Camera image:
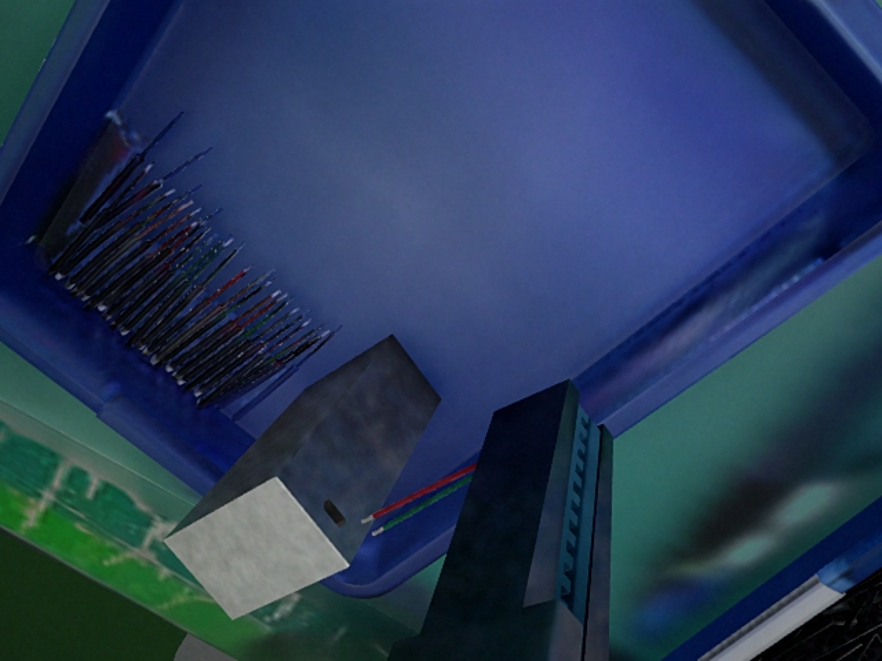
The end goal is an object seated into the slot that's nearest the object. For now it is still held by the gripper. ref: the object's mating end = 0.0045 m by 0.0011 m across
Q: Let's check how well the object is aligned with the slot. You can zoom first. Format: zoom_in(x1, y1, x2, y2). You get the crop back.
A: zoom_in(300, 440, 490, 630)
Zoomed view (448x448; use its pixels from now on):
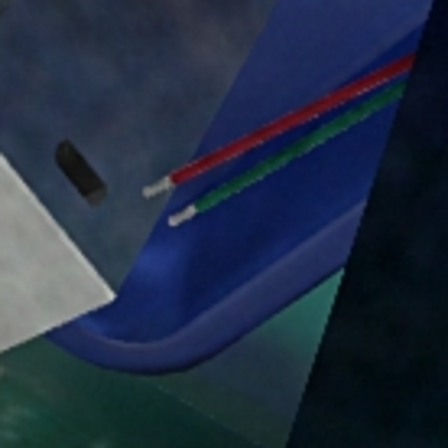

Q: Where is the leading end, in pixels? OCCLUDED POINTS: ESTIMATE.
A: [157, 207]

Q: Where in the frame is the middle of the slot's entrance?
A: [80, 173]

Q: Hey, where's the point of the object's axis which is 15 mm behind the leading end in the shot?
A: [287, 137]

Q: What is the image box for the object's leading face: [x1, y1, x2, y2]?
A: [142, 189, 173, 226]

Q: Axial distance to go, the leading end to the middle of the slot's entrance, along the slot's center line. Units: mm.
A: 8.0 mm

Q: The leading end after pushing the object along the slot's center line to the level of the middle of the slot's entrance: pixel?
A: [94, 238]

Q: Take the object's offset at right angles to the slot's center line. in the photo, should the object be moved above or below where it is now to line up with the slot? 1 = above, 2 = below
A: 1

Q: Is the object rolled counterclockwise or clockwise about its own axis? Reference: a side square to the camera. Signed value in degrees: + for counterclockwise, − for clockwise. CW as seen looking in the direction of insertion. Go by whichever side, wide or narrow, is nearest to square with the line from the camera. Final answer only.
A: 26

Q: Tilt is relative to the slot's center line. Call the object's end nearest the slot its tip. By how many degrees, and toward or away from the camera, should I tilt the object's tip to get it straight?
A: 3 degrees, away from the camera.

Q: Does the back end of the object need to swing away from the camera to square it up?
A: No

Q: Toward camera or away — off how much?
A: 1.9 mm toward the camera.

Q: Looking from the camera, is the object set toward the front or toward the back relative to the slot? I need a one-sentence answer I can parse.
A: It is set toward the front.

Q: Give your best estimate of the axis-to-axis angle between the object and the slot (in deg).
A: 4
